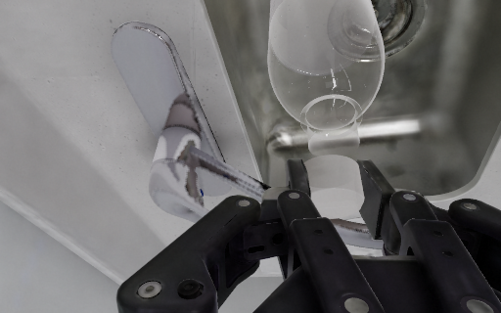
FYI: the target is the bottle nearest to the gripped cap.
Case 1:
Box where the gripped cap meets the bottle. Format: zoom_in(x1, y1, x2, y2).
zoom_in(240, 40, 430, 230)
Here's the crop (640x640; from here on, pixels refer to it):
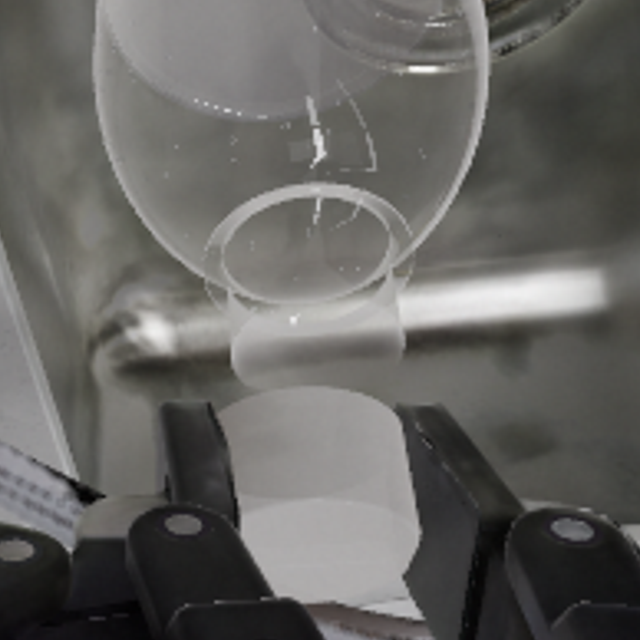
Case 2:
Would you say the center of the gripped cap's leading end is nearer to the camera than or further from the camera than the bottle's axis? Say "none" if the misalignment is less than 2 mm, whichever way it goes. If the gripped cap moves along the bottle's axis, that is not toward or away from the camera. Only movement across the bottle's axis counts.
none
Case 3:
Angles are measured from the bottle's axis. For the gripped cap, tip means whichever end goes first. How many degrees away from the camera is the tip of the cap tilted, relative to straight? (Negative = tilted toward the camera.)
-4°
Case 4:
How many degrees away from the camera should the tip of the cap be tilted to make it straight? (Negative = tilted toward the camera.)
4°
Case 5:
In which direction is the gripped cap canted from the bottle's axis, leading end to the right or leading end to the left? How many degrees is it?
left, 1 degree
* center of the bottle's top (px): (307, 270)
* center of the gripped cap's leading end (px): (297, 446)
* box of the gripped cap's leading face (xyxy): [194, 386, 404, 499]
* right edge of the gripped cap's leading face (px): (404, 436)
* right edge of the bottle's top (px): (415, 257)
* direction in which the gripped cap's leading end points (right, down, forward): [0.03, -0.81, 0.58]
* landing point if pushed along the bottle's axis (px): (280, 274)
